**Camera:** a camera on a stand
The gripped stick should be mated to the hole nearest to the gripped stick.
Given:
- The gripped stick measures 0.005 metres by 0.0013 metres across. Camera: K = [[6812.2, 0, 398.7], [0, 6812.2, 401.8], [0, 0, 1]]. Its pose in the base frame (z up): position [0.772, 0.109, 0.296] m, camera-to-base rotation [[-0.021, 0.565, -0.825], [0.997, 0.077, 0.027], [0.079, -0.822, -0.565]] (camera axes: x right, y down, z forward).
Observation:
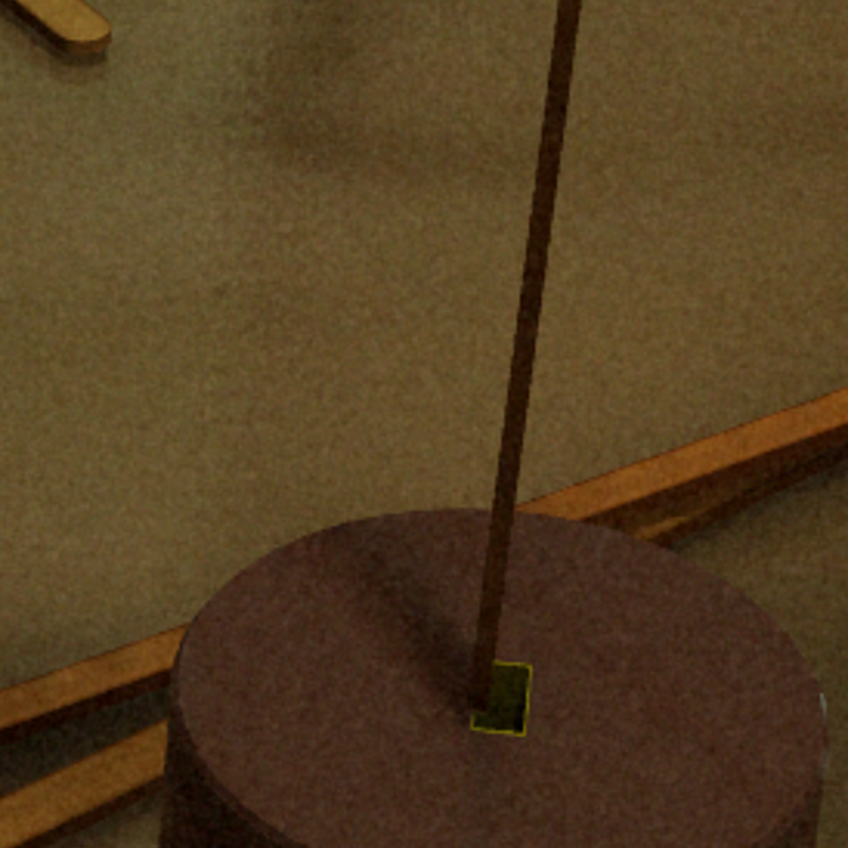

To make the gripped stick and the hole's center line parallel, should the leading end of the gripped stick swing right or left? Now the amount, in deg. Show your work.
Leading end at (477, 703)
30 mm back along its center line: (532, 288)
If it were straight, that would be at (521, 298)
The difference has a component of 10.1 px right
At about 16.95 px/mm, that's 10.1 / 16.95 = 0.6 mm
Its top leans asin(0.6 / 30) = 1° that way, so its leading end points left
Answer: 1° right
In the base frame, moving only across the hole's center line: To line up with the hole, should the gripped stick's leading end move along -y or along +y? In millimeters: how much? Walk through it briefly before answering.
Move right ≈ 1.4 mm, along [0.05, 1.00, 0.00]
Move to the far side ≈ 1.3 mm, along [-1.00, 0.05, 0.00]
y: 1.4 × 1.0 + 1.3 × 0.05 = 1.5 mm
Answer: 1.5 mm +y
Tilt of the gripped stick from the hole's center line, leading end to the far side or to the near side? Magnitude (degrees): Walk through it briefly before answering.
If it were straight, the gripped stick would be seen about 53° from end-on
It's seen about 55° from end-on
Its top leans 55 - 53 = 2° to the far side, so its leading end points to the near side
Answer: 2° to the near side
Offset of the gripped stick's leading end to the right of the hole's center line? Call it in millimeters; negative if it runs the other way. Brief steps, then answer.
Leading end at (477, 703), hole at (501, 697)
Gap along the axis ≈ 0.3 mm
Pushed straight in, it lands at (477, 707)
Its miss has a component of 22.9 px left
Scale that way ≈ 16.26 px/mm
Offset = 22.9 / 16.26 = 1.4 mm
Answer: -1.4
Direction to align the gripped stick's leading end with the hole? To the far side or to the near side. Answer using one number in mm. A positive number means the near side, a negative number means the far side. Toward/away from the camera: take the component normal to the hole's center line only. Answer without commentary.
-1.3
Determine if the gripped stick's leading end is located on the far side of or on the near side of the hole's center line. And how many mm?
1.3 mm to the near side
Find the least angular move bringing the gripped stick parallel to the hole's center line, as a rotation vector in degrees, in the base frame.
[1, 2, 0]
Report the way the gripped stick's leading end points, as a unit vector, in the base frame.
[0.04, -0.02, -1.00]
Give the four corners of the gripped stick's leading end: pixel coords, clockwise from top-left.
(470, 681), (491, 683), (485, 726), (464, 723)
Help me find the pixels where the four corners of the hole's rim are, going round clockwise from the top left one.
(479, 661), (529, 667), (523, 733), (473, 727)
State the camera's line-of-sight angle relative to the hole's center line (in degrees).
53
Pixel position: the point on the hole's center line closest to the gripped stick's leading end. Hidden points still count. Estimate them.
(502, 693)
